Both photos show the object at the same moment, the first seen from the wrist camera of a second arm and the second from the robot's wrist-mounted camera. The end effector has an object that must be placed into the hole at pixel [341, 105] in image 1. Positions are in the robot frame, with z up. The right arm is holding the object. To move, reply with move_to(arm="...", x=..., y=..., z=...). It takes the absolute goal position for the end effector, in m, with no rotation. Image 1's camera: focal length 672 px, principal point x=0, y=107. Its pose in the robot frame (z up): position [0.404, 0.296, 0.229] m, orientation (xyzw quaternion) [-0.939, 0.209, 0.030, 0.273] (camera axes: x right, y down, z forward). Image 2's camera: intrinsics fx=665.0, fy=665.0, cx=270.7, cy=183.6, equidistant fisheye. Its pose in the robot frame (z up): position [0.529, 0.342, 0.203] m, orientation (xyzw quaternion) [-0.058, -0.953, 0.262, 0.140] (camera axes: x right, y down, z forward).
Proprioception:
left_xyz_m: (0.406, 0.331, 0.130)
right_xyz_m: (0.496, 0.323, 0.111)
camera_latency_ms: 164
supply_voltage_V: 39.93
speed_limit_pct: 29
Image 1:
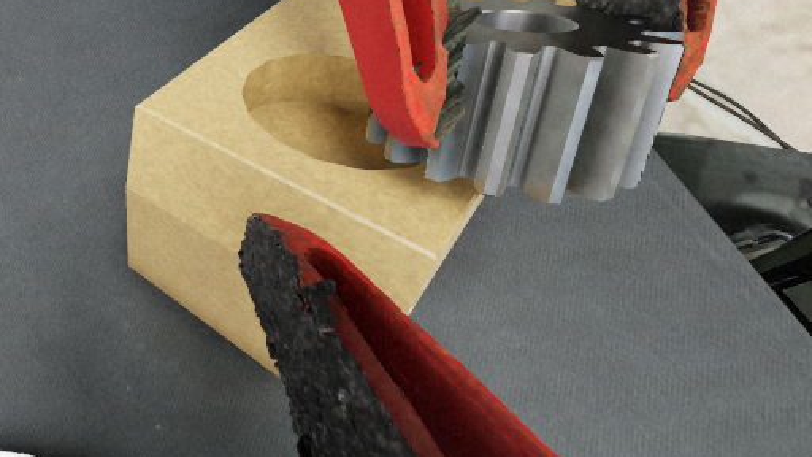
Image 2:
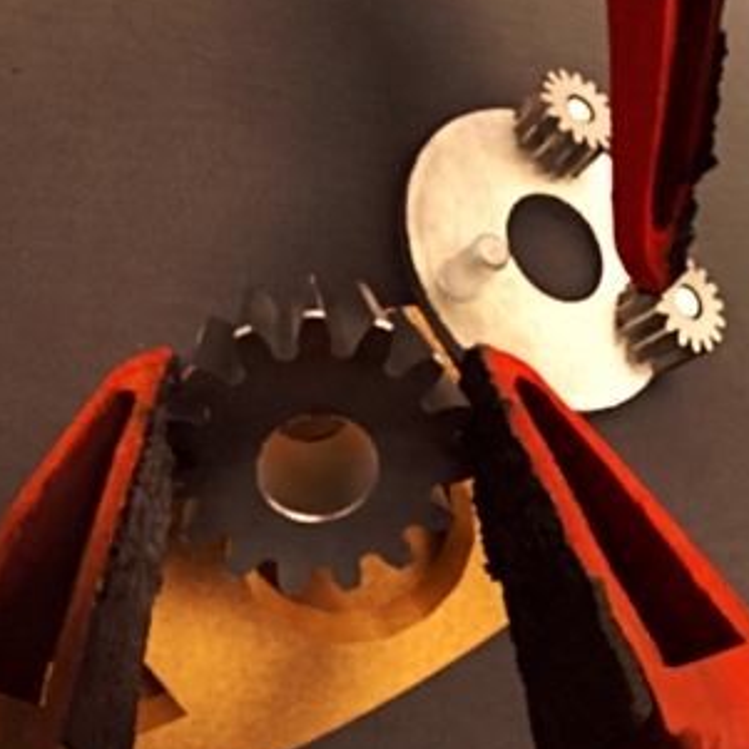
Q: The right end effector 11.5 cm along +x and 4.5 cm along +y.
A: move_to(arm="right", x=0.611, y=0.368, z=0.111)

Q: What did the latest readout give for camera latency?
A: 164 ms
